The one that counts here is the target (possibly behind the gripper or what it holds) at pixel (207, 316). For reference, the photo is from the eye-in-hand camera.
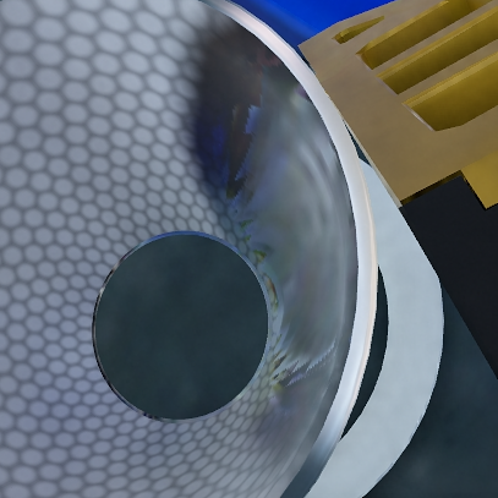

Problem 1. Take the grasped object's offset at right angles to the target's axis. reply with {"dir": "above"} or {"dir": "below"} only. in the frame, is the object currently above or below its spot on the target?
{"dir": "below"}
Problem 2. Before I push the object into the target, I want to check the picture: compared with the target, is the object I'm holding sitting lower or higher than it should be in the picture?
lower
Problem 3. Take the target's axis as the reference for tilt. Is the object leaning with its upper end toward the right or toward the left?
Its upper end is leaning toward the left.
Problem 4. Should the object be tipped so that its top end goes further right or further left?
right
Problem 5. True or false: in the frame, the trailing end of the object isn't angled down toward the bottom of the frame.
False
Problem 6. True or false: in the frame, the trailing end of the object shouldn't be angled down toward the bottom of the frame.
True
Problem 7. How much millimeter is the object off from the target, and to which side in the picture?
6.2 mm to the right
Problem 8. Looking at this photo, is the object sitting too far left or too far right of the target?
It's sitting too far right.
